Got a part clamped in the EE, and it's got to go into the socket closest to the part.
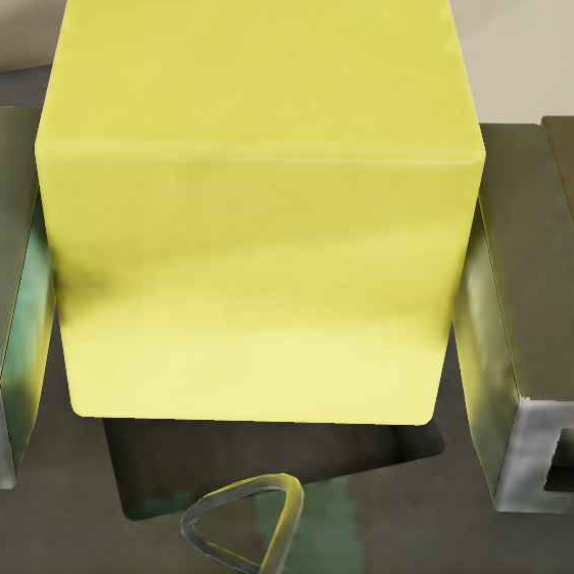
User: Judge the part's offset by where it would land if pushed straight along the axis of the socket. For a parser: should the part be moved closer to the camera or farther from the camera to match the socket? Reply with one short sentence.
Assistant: It should be moved farther from the camera.
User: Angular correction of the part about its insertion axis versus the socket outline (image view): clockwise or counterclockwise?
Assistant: counterclockwise
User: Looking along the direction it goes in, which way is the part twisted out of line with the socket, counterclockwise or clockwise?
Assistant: It's twisted 16° clockwise out of line.
